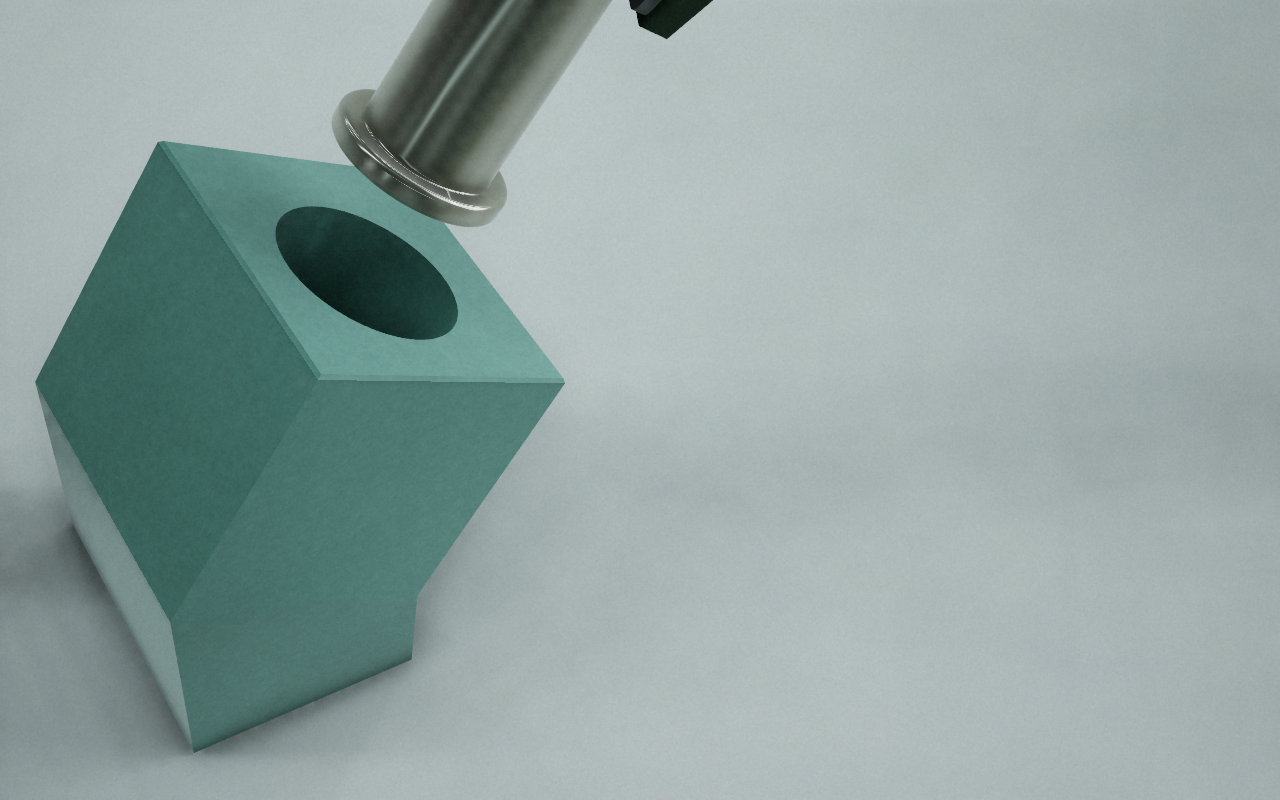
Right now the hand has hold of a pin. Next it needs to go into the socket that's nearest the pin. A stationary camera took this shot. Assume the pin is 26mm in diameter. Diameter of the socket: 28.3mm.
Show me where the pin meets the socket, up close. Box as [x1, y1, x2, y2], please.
[80, 0, 550, 470]
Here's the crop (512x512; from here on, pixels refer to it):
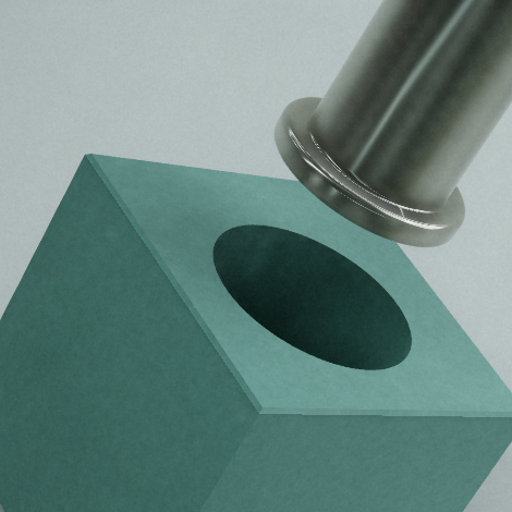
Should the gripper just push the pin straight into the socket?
Not yet. Move the pin 0.0020 m right and 0.0017 m closer to the camera. Then guide it straight in.
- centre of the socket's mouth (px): [314, 295]
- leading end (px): [364, 182]
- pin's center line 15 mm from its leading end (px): [425, 86]
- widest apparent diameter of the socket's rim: 223 px
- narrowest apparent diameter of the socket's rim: 103 px
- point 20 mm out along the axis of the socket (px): [388, 173]
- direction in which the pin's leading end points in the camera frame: [-0.55, 0.72, 0.43]
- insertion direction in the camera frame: [-0.53, 0.72, 0.45]
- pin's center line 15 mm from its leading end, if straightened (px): [422, 85]
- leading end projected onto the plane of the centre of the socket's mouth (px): [304, 282]
